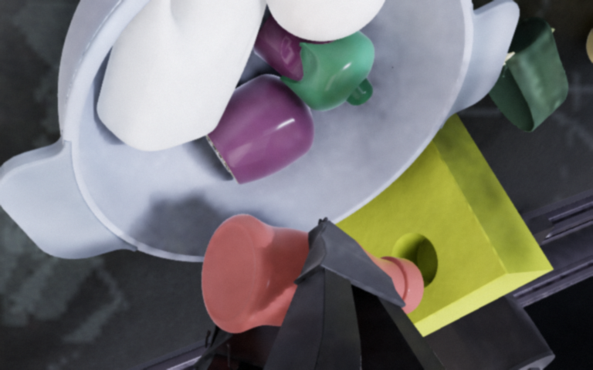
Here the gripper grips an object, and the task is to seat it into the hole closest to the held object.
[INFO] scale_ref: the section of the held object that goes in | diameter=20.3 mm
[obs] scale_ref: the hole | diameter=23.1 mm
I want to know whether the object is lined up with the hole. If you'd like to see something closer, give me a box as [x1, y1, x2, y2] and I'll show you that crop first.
[210, 30, 550, 370]
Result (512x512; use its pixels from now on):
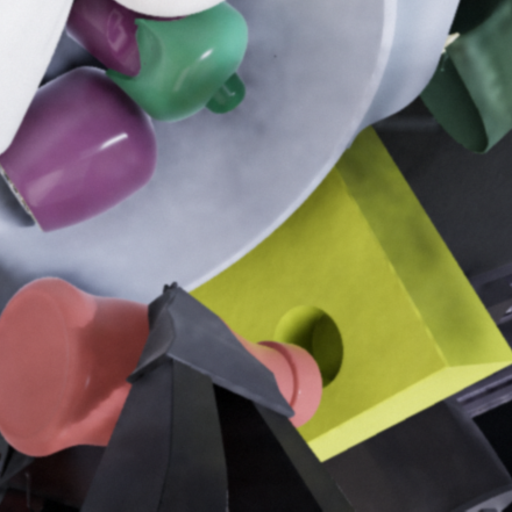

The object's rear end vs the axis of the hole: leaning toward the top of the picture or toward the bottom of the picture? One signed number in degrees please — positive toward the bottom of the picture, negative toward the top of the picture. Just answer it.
-7

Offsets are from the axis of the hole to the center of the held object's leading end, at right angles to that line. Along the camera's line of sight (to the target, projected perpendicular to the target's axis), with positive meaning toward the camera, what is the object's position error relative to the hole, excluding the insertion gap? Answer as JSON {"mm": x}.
{"mm": 8.8}

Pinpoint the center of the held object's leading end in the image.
[289, 386]

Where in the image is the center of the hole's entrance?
[306, 347]

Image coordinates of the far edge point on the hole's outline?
[273, 351]

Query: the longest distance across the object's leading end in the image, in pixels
85 px

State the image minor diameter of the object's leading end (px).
67 px

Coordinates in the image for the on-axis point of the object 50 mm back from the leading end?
[133, 372]

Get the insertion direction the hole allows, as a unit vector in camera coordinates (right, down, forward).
[0.77, 0.07, 0.64]

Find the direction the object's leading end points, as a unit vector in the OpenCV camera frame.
[0.76, 0.18, 0.62]

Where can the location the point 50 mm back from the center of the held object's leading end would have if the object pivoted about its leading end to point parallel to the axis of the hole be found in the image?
[131, 402]

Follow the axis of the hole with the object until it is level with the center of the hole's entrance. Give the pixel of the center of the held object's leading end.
[338, 381]
